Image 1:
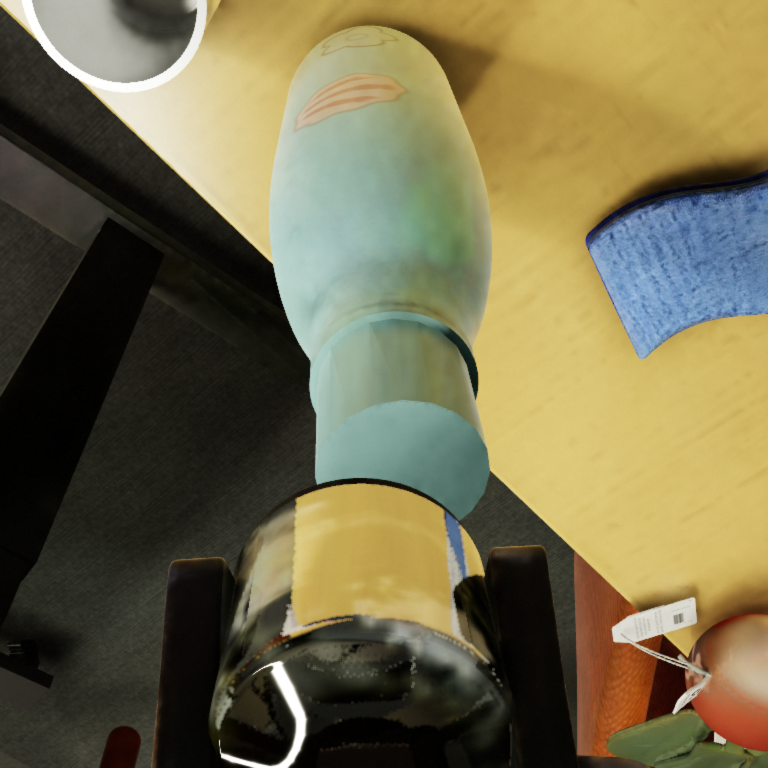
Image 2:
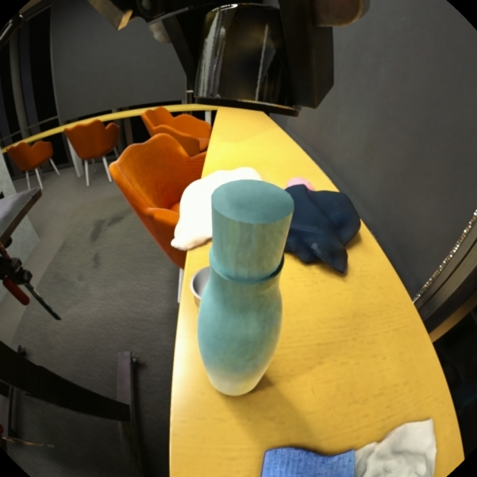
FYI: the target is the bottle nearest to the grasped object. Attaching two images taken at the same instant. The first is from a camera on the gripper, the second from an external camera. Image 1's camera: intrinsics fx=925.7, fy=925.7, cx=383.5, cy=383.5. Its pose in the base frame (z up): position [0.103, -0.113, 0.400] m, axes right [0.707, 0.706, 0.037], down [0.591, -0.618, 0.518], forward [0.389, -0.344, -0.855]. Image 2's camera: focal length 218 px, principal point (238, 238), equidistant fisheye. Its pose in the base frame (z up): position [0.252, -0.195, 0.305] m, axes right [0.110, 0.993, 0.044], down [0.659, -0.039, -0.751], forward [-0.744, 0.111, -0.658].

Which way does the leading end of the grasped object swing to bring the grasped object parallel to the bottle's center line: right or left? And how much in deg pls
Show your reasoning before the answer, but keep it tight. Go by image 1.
Leading end at (358, 580)
30 mm back along its center line: (366, 732)
If it were straight, that would be at (362, 751)
The difference has a component of 5.9 px right
At about 8.17 px/mm, that's 5.9 / 8.17 = 0.7 mm
Its tail end leans asin(0.7 / 30) = 1° that way, so its leading end points left
Answer: right, 1°
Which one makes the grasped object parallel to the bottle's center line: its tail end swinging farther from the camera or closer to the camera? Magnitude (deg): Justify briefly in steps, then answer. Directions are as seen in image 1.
Leading end at (358, 580)
30 mm back along its center line: (366, 732)
If it were straight, that would be at (362, 751)
The difference has a component of 16.8 px closer to the camera
At about 5.35 px/mm, that's 16.8 / 5.35 = 3.1 mm
Its tail end leans asin(3.1 / 30) = 6° that way, so its leading end points farther from the camera
Answer: farther, 6°
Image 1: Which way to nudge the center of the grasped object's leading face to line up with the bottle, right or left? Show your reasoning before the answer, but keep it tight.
Leading end at (358, 580), bottle at (403, 474)
Gap along the axis ≈ 32.0 mm
Pushed straight on, it lands at (356, 456)
Its miss has a component of 45.9 px left
Scale that way ≈ 5.5 px/mm
Offset = 45.9 / 5.5 = 8.3 mm
Answer: right
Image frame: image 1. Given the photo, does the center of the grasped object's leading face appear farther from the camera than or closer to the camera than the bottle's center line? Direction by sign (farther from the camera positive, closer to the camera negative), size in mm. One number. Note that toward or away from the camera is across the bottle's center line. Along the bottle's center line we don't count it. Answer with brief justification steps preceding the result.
Image 1: leading end at (358, 580), bottle at (403, 474)
Image 2: leading end at (246, 108), bottle at (252, 197)
Let g be the gap along the axis, d the offset away from image 1's camera, and s the offset to the right in image 1
s ≈ -8.3 mm
In image 1 it looks 15.2 mm out along the axis: 0.6 g + 0.8 d + 0.03 s = 15.2
In image 2 it looks 31.8 mm out along the axis: 0.87 g - 0.43 d - 0.25 s = 31.8
Solving: g = 31.9 mm, d = -4.6 mm
Answer: -4.6
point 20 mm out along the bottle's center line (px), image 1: (410, 547)
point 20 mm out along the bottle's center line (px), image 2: (257, 147)
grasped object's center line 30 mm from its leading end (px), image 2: (258, 30)
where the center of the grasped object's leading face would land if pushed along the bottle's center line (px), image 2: (242, 186)
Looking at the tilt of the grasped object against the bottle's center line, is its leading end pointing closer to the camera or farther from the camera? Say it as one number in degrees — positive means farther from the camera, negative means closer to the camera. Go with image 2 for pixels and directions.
-4
